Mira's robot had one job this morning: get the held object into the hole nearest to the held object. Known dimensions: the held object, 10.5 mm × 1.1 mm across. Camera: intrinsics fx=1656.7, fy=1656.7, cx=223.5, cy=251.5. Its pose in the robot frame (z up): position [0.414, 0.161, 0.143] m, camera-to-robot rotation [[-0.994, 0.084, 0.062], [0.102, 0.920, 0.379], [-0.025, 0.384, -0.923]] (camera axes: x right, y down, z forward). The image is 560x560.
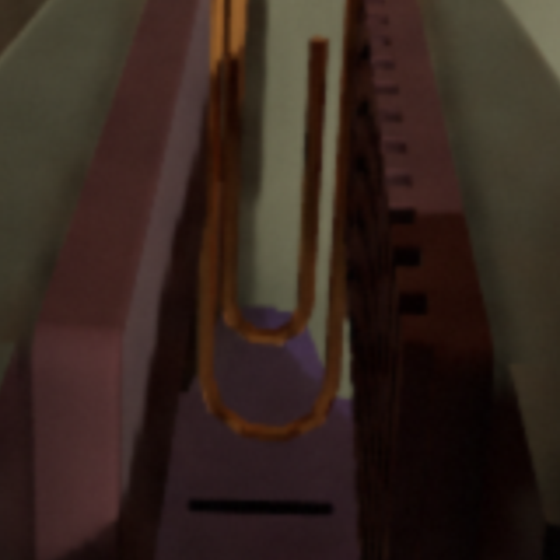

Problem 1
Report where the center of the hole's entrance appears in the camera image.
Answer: (260, 507)

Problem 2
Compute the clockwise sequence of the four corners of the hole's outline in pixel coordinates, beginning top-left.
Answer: (185, 498), (335, 502), (336, 515), (184, 511)

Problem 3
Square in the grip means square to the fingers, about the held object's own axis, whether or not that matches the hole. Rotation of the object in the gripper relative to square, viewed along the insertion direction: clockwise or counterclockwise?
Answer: Clockwise

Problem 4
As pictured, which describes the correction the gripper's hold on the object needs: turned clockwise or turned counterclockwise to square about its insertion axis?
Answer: It needs to be turned counterclockwise.

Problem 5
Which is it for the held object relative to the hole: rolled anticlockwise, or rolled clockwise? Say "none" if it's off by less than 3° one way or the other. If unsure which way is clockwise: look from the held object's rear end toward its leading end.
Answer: Clockwise

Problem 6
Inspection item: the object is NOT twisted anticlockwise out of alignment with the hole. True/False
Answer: True

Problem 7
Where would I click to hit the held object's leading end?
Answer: (265, 439)

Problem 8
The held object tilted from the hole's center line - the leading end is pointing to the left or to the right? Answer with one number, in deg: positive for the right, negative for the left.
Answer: -1

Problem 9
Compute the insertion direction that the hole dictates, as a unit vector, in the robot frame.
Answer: [0.12, 0.99, 0.00]

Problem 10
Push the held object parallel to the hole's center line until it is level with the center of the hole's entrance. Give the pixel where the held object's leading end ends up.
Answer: (263, 506)

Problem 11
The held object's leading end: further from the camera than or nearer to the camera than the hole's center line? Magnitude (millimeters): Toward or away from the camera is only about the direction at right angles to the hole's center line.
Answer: 0 mm

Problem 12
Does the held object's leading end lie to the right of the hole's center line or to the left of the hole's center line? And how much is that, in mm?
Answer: 0 mm

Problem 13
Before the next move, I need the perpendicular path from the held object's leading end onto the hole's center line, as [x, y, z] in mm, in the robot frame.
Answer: [0.3, 0.0, 0.2]

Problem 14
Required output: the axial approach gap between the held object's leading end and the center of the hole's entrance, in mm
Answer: 6

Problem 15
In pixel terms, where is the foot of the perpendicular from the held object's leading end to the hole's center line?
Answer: (262, 440)

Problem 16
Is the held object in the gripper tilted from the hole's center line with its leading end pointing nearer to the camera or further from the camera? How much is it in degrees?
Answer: 2° further

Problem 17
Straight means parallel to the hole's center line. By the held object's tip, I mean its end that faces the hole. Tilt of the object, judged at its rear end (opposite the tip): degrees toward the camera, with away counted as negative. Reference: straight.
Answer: 2°

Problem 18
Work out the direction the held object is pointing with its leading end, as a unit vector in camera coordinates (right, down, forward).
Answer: [-0.03, 0.91, 0.41]

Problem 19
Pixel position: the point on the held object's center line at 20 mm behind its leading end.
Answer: (276, 186)
